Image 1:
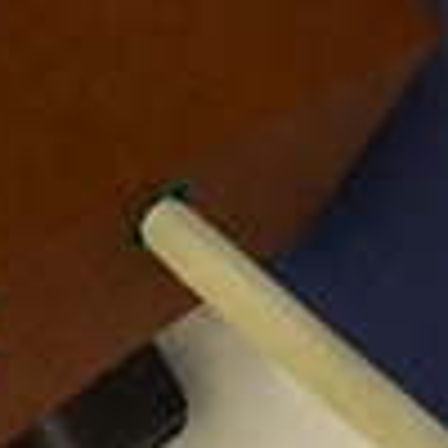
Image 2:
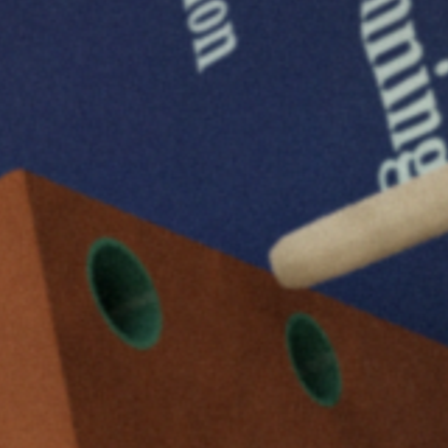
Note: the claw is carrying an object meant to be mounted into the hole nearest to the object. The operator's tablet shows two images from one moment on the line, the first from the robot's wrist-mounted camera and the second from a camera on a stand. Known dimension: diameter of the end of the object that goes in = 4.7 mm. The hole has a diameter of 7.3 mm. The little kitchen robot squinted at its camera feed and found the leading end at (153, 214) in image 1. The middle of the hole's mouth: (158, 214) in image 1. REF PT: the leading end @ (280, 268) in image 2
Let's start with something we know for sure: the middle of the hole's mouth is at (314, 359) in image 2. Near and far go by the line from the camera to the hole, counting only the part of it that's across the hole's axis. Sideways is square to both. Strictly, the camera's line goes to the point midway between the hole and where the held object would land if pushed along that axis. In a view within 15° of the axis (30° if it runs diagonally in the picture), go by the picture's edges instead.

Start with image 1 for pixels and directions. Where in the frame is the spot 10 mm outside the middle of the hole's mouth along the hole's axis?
(237, 293)
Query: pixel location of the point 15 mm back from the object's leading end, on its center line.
(290, 335)
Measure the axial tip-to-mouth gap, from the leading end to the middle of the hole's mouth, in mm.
2.3
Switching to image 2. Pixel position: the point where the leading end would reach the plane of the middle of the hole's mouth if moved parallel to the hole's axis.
(257, 278)
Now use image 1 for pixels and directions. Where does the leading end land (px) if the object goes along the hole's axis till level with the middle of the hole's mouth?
(135, 195)
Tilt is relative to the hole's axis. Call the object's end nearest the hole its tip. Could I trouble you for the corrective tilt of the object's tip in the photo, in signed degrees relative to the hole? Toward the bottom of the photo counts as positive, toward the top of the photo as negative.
-2.9°
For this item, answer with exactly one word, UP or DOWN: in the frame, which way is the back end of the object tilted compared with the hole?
UP
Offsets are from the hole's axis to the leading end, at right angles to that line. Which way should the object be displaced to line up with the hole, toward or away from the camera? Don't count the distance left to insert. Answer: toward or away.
away
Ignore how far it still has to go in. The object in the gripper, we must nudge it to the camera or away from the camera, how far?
Away from the camera, 8.7 mm.
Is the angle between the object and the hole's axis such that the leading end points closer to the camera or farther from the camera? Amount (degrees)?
3.4° closer
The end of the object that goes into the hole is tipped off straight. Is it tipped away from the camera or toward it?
toward
